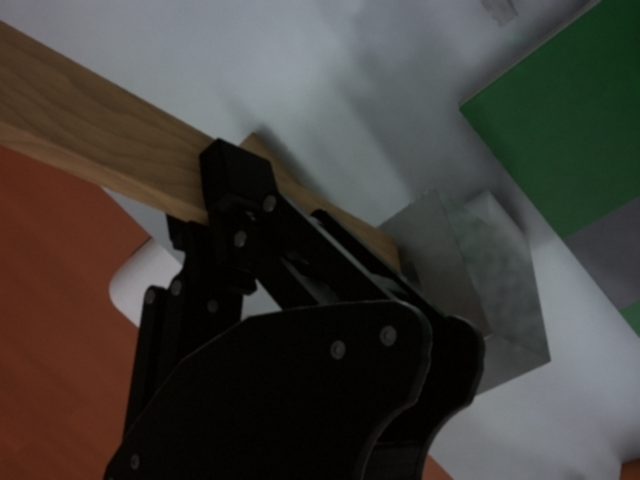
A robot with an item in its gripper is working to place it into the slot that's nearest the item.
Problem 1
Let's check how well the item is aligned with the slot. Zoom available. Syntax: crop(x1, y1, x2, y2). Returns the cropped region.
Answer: crop(320, 170, 510, 360)
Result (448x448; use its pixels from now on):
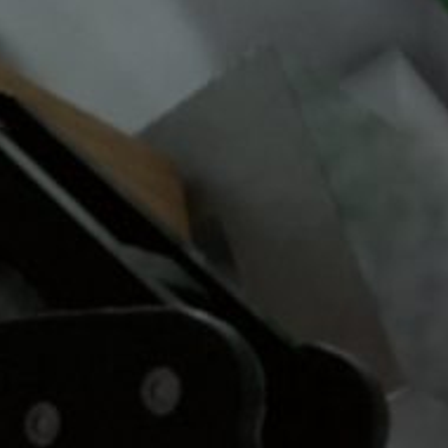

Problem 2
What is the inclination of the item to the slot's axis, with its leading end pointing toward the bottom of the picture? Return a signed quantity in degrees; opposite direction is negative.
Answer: -1

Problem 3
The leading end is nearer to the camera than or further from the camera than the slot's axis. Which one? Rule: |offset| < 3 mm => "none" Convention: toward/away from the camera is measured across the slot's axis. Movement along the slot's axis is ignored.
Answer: Further

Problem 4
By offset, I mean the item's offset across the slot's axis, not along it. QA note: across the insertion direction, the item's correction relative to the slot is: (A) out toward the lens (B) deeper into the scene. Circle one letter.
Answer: A

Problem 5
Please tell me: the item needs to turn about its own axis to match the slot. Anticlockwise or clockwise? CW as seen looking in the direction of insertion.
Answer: Anticlockwise

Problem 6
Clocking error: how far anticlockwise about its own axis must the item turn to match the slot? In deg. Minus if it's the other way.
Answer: 8

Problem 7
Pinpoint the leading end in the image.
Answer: (171, 240)

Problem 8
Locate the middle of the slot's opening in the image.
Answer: (220, 298)

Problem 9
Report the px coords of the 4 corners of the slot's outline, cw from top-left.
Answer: (175, 239), (218, 212), (269, 364), (222, 390)

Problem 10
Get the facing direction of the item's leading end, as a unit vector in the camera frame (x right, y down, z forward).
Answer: [0.67, 0.32, 0.67]

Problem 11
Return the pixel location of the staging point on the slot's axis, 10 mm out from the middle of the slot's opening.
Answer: (177, 278)

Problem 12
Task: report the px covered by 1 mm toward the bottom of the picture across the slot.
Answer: 7.2

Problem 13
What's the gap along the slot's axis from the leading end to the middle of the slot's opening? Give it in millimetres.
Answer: 1 mm

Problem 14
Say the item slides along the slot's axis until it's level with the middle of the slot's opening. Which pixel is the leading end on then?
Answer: (176, 242)

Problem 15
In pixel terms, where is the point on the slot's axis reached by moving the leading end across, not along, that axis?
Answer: (215, 296)

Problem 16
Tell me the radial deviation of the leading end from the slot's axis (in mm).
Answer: 13
